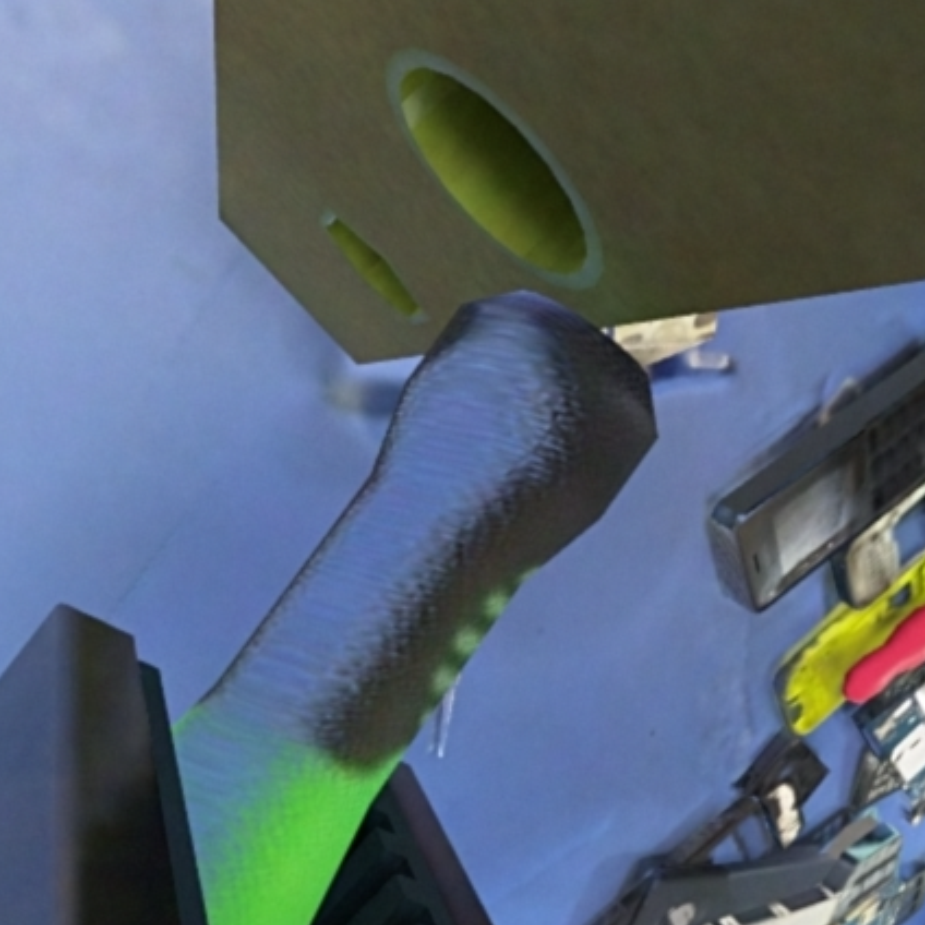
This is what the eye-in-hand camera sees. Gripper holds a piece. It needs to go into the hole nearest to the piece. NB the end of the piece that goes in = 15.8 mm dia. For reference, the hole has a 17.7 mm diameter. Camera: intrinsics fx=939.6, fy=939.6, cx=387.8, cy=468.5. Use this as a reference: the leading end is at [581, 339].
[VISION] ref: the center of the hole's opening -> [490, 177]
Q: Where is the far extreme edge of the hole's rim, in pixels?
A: [468, 213]
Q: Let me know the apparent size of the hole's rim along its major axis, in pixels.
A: 265 px
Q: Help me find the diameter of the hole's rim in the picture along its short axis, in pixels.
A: 93 px
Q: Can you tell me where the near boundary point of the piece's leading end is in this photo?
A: [609, 328]
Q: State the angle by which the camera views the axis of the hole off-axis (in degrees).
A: 70°
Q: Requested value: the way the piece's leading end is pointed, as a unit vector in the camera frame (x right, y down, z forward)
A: [0.58, -0.81, -0.01]
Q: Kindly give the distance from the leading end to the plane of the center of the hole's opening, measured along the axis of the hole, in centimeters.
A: 0.38 cm
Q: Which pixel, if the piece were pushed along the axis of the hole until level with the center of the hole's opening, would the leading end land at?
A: [619, 300]
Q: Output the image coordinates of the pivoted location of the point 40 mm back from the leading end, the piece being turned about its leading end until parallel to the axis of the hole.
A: [151, 765]
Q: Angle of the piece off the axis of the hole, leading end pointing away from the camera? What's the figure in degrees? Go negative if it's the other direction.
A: -4
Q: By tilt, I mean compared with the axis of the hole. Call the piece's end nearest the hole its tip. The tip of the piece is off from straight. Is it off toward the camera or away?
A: toward
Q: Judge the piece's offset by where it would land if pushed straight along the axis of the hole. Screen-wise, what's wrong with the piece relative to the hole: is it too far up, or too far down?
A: It's too far down on the screen.
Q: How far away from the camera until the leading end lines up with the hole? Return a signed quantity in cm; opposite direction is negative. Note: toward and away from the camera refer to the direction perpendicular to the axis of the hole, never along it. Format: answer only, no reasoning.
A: 0.16
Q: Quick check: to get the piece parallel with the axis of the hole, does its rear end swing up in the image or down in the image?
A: Up
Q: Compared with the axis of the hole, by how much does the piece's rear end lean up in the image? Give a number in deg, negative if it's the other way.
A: -10
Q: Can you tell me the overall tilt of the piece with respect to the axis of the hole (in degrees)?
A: 11°
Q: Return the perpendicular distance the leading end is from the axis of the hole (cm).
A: 1.23 cm
